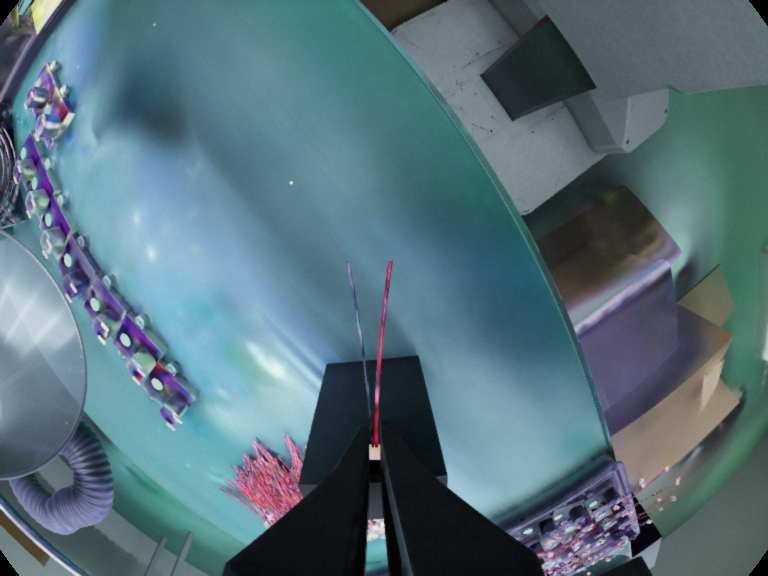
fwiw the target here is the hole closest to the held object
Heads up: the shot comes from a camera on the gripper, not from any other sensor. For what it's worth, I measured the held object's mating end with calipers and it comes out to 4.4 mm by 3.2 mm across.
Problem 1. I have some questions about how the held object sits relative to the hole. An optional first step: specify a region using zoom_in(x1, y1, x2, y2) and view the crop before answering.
zoom_in(330, 390, 430, 490)
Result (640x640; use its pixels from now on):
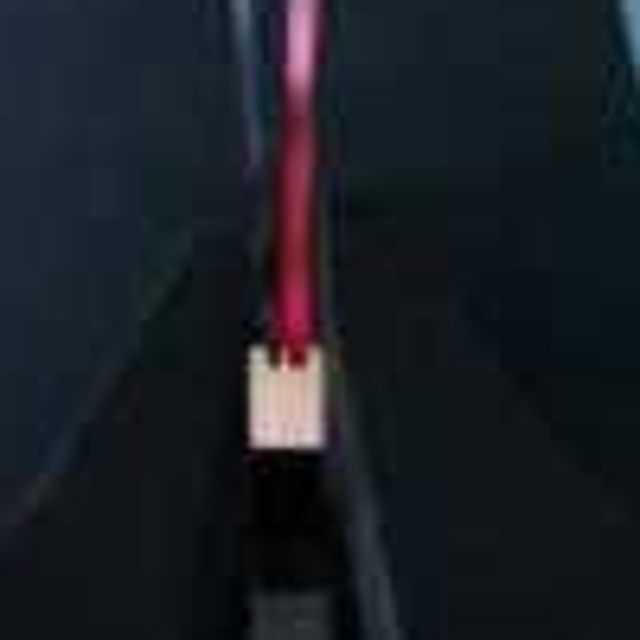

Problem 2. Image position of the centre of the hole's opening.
(293,494)

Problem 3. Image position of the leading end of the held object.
(288,431)

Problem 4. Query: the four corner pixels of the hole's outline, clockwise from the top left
(222,455), (362,445), (367,534), (220,544)

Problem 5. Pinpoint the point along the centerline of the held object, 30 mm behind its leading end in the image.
(279,23)

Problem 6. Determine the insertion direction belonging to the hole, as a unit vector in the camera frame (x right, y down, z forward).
[0.10, 0.95, 0.31]

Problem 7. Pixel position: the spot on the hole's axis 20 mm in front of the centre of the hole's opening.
(250,256)

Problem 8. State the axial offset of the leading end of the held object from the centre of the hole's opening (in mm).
3.9 mm

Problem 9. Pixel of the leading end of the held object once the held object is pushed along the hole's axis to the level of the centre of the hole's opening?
(296,473)

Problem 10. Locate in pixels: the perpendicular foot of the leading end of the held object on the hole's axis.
(285,453)

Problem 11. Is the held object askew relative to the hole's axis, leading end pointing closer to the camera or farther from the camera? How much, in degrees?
Closer, 0.5°

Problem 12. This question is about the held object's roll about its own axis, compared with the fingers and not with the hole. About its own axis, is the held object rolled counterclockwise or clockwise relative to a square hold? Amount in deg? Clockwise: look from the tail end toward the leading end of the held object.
Unclear from this view: probably between 17.0° clockwise and 11.0° counterclockwise. A closer look or another angle would help.

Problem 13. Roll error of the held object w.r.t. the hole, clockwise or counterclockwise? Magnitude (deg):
Can't tell exactly from this view: somewhere between 13.0° clockwise and 14.0° counterclockwise. A closer look or another angle would help.

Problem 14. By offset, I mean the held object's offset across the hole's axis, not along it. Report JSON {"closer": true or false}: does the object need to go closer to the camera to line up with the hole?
{"closer": true}

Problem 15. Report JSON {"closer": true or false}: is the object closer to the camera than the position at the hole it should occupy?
{"closer": false}

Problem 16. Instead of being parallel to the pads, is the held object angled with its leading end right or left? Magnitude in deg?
Right, 0.5°
